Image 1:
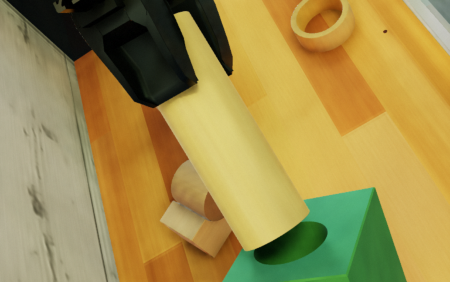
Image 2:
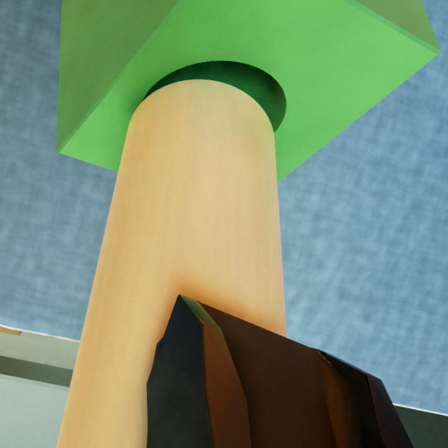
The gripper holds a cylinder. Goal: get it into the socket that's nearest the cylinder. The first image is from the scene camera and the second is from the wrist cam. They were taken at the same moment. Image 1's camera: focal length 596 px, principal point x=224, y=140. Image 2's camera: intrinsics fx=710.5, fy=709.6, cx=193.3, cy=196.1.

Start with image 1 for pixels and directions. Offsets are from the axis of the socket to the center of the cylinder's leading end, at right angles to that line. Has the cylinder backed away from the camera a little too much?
No
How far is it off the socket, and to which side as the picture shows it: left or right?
3.1 mm to the left
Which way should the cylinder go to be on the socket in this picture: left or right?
right
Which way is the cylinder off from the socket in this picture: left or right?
left
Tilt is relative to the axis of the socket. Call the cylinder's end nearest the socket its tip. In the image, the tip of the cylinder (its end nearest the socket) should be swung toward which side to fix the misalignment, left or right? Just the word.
left
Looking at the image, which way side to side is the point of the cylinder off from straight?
Right
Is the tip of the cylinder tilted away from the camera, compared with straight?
No
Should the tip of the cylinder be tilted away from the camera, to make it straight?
Yes
